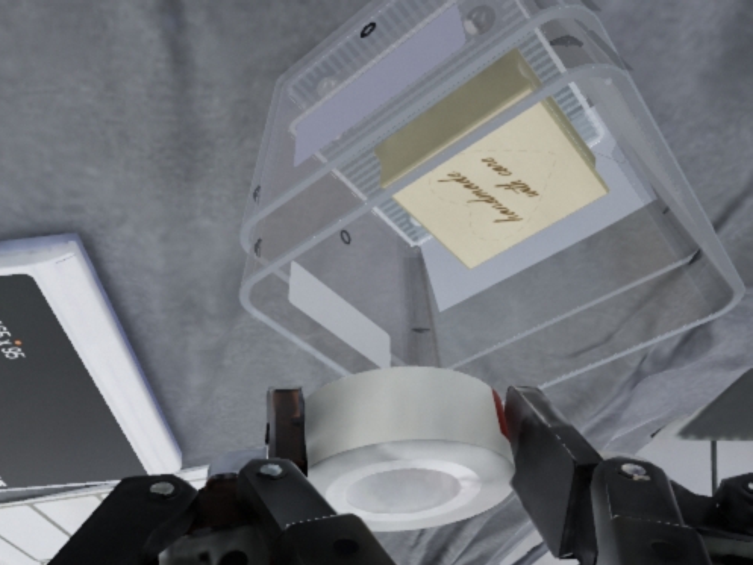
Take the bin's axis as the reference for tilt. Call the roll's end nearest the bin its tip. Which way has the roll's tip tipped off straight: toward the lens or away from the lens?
Toward the lens, by 1.9°.
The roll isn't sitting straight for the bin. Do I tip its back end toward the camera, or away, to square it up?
Toward
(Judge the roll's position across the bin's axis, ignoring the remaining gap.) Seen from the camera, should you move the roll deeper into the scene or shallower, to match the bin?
Shallower
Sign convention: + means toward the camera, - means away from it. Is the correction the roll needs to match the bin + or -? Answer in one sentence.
The correction is +.
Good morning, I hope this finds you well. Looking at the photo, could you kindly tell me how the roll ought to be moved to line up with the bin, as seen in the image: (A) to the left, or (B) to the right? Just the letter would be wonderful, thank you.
B
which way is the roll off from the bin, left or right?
left
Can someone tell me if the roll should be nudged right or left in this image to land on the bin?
It should be nudged right.
